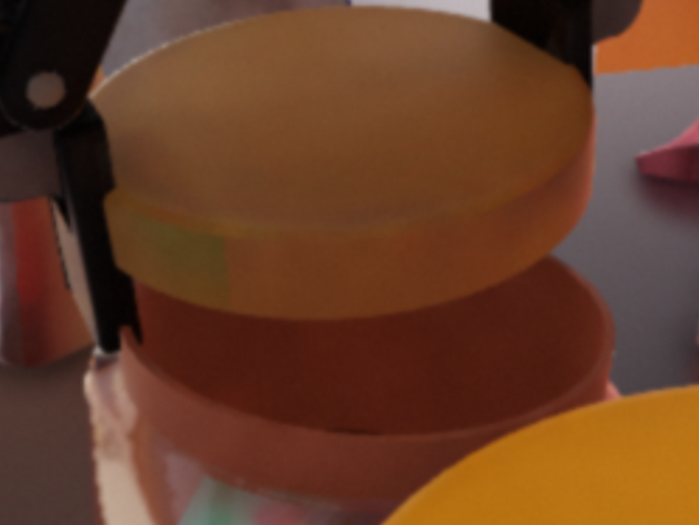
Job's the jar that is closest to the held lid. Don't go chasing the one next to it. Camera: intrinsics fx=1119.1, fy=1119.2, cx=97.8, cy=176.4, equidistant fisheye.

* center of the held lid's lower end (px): (335, 165)
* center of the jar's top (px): (368, 303)
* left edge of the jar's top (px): (122, 290)
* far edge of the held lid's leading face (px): (338, 62)
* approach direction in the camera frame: [0.04, 0.94, 0.34]
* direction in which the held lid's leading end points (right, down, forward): [0.16, 0.87, 0.47]
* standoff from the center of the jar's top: 16.8 mm
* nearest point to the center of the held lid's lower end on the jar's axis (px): (374, 197)
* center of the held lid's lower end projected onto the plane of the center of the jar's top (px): (331, 265)
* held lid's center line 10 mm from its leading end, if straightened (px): (336, 102)
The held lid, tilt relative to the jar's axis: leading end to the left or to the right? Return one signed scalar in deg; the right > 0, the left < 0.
5
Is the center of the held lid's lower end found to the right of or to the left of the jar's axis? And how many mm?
left, 5.9 mm
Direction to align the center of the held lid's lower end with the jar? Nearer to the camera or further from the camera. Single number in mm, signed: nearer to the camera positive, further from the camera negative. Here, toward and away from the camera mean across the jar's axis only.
13.0
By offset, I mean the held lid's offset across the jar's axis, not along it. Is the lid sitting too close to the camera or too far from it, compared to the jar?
Too far
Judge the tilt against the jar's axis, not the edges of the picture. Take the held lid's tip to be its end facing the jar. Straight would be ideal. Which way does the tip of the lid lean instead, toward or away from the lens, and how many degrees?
Away from the lens, 9°
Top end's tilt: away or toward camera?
toward
